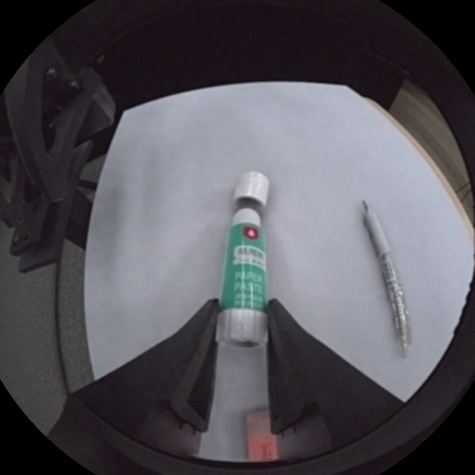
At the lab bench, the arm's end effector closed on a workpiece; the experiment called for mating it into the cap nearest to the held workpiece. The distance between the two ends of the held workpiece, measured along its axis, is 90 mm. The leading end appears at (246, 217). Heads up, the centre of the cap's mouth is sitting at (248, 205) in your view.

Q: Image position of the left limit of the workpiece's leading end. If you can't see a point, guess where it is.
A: (235, 215)

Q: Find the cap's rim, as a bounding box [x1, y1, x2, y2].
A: [235, 197, 262, 213]

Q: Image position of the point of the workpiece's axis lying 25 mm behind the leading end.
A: (245, 242)

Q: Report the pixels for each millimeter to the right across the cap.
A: 1.3

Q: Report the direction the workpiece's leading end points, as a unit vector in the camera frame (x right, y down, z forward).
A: [0.06, -0.73, 0.68]

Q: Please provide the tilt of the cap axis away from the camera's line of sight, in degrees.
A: 56 degrees

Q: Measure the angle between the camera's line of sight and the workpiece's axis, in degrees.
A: 41 degrees

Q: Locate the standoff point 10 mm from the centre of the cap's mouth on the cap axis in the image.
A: (246, 216)

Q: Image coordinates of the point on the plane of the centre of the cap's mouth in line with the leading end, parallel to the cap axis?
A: (249, 206)

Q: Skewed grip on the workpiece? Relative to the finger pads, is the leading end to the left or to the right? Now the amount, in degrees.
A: Right, 1 degree

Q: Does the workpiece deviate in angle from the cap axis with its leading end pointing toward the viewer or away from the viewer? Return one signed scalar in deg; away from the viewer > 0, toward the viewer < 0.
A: 19

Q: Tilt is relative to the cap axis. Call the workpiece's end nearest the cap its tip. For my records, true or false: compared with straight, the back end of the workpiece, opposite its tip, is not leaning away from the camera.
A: True

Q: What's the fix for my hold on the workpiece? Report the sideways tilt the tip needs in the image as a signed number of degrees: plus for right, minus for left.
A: 7°

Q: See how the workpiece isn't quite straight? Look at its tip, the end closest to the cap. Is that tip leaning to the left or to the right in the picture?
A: Left
